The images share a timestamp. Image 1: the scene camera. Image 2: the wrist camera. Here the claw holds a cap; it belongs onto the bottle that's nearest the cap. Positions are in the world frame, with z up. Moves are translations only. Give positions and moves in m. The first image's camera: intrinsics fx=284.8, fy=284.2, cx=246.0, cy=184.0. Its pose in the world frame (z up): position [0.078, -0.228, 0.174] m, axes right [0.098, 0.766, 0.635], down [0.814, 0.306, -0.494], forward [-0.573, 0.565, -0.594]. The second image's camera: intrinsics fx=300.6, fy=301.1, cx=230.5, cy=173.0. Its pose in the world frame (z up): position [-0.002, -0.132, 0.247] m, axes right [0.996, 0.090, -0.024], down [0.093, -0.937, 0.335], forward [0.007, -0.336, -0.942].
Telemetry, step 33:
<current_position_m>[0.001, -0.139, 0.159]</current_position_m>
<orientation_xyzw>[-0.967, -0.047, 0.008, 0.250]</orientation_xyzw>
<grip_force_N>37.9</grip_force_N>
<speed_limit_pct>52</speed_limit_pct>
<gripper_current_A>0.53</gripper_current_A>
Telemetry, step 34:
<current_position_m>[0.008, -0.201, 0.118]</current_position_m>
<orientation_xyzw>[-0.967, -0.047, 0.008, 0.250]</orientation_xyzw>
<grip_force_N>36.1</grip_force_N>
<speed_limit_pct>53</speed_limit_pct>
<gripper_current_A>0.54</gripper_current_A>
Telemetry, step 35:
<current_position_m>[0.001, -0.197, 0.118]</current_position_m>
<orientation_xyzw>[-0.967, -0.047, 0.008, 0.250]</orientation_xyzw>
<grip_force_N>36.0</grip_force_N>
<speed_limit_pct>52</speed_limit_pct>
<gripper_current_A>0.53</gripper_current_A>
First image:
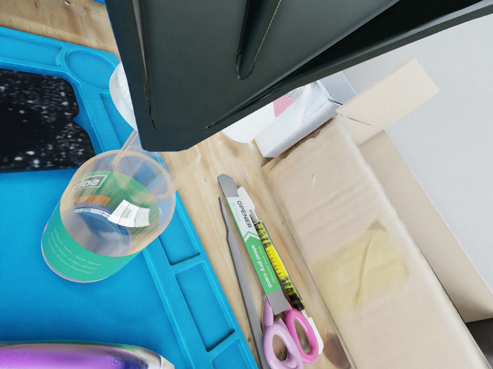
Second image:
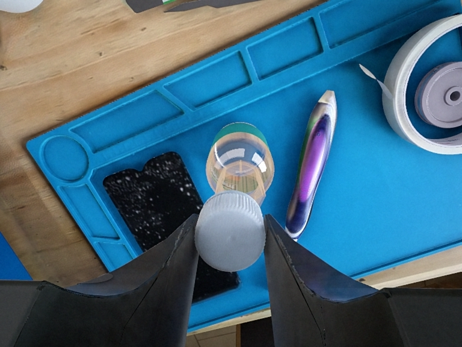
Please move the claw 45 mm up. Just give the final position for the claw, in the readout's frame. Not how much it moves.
[0.001, -0.197, 0.163]
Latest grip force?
36.0 N
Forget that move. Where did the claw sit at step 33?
[0.001, -0.139, 0.159]
